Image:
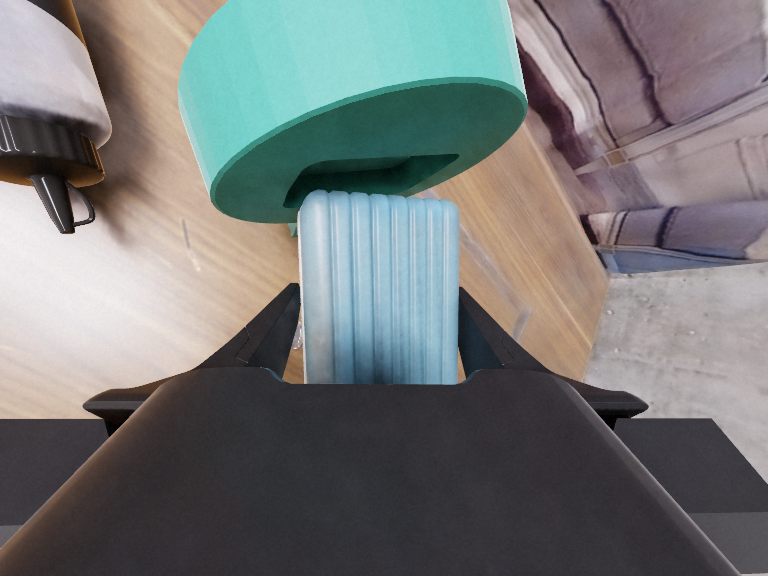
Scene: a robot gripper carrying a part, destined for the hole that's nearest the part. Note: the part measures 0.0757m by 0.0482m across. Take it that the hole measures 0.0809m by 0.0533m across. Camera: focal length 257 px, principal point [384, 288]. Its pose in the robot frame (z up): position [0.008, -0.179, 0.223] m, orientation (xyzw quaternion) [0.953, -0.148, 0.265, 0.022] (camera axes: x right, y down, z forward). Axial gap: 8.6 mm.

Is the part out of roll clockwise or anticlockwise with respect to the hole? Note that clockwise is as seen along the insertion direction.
Anticlockwise
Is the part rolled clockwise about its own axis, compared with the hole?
No
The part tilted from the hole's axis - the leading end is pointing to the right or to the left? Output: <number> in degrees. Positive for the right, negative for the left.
15
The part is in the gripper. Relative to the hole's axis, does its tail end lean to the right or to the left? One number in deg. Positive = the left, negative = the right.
15
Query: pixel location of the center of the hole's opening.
[371, 182]
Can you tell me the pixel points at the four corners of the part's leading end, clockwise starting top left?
[312, 185], [451, 196], [415, 212], [307, 206]
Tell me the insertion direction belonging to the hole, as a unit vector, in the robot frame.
[0.00, 1.00, 0.00]
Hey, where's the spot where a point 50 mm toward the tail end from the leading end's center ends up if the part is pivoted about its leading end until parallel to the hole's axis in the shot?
[401, 295]
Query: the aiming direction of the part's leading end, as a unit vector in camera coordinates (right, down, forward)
[-0.01, -1.00, -0.09]
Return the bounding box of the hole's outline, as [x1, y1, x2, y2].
[277, 153, 468, 210]
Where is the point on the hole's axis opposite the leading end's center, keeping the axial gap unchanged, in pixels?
[375, 200]
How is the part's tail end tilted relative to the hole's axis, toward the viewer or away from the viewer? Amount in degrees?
Toward, 2 degrees
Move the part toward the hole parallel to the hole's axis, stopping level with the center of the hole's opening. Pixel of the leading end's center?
[370, 184]
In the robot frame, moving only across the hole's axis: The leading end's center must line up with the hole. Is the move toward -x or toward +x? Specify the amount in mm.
-x, 1 mm
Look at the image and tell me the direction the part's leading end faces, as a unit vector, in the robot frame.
[0.24, 0.97, 0.11]
